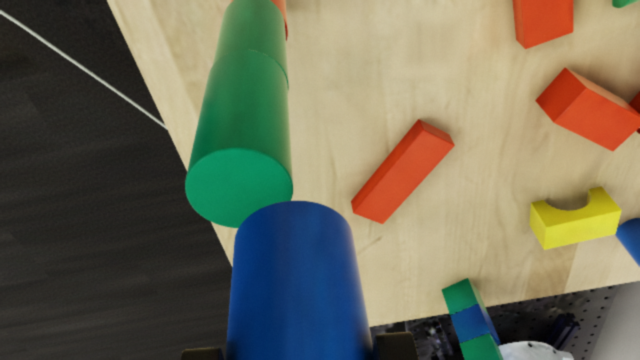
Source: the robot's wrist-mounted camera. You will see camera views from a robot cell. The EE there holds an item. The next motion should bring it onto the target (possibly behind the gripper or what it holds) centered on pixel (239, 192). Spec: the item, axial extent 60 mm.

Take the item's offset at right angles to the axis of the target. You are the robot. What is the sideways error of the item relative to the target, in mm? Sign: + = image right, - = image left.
+14.2 mm
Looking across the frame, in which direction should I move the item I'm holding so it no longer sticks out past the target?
To the left.
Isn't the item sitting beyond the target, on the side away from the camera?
Yes
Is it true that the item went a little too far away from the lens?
Yes
